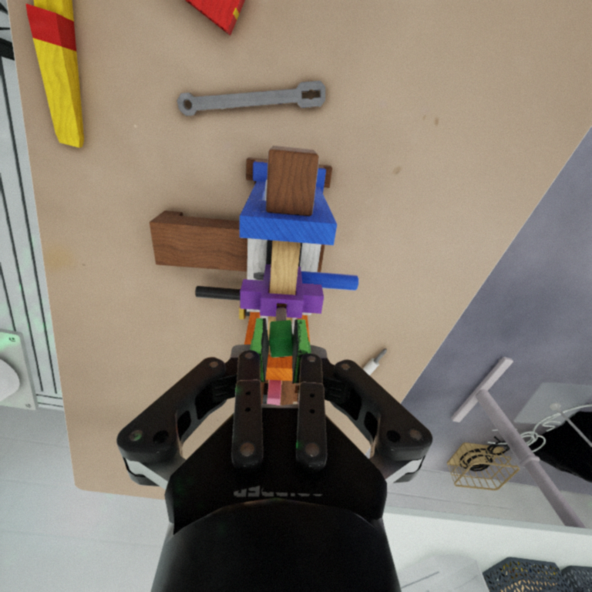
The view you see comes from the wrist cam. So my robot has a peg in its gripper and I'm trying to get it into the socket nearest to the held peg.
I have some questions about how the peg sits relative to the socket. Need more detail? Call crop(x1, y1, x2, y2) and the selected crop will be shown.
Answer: crop(220, 260, 320, 360)
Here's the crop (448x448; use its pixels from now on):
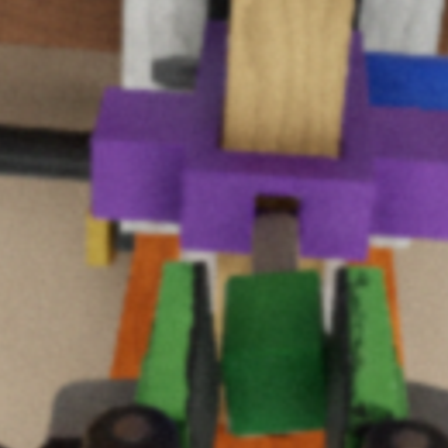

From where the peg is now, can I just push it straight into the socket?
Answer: No. Tilt the peg's tail end 3° farther from the camera, pivoting on its leading end. Twist it 9° clockwise, as seen from its tail end. Shift the peg 2 mm farther from the camera. Then guide it straight in.
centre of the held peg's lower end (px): (276, 224)
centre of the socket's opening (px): (276, 217)
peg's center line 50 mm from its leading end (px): (276, 389)
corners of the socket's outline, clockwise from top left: (253, 195), (303, 198), (299, 239), (250, 236)
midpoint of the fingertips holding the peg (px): (274, 313)
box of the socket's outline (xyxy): [250, 195, 303, 239]
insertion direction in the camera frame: [-0.02, -0.51, 0.86]
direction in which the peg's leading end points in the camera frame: [-0.05, -0.46, 0.89]
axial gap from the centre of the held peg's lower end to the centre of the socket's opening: 5 mm
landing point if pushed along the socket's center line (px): (276, 208)
